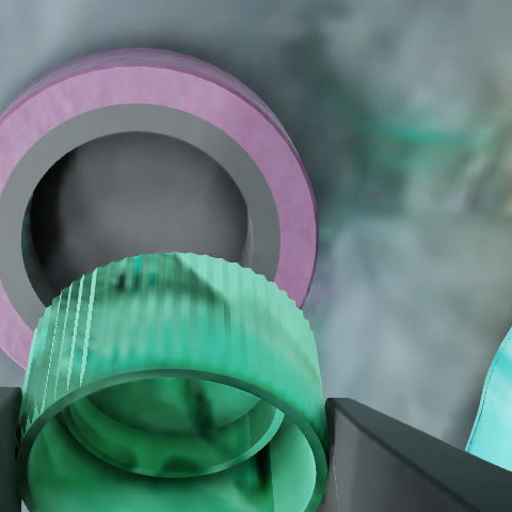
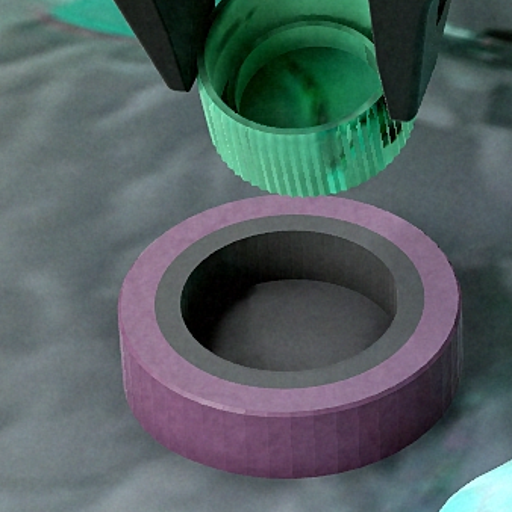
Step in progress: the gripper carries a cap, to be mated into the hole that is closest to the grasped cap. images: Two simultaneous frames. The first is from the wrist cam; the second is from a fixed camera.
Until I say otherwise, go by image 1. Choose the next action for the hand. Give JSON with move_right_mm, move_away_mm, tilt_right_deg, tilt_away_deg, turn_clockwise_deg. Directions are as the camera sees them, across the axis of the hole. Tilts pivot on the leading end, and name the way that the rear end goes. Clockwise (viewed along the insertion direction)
{"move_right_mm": -5.0, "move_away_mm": 0.2, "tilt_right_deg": 1, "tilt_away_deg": -19, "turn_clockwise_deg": 0}
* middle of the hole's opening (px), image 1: (137, 244)
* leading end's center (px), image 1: (174, 356)
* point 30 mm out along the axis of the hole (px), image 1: (131, 329)
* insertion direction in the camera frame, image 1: [-0.03, -0.29, 0.96]
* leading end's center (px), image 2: (313, 112)
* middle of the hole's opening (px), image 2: (289, 299)
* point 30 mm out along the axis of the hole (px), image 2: (282, 148)
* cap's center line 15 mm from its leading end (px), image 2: (301, 56)
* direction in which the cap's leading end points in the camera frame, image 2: [0.14, 0.52, 0.84]
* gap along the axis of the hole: 38 mm
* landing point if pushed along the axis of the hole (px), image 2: (320, 303)
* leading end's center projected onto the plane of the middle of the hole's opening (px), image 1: (171, 244)
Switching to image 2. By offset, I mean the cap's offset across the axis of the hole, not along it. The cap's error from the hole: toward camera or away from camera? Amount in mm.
Toward camera, 1 mm.
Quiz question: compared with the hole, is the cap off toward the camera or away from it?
Toward it
